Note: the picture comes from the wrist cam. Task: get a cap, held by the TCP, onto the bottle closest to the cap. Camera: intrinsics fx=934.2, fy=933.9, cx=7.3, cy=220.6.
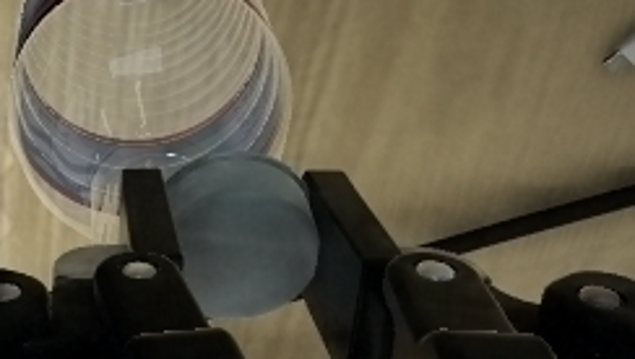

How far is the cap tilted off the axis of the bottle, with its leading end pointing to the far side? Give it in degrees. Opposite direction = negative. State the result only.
+1
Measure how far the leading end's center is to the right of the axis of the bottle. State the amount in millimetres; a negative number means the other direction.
+13
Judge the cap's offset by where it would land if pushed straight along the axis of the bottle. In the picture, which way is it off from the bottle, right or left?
right
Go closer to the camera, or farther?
Farther.
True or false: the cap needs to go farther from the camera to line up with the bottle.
True
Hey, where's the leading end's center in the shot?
[229, 220]
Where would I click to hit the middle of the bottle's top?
[159, 235]
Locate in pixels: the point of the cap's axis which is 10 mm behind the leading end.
[237, 253]
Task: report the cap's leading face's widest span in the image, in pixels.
167 px
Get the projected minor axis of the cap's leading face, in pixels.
132 px
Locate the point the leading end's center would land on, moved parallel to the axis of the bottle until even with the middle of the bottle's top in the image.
[227, 213]
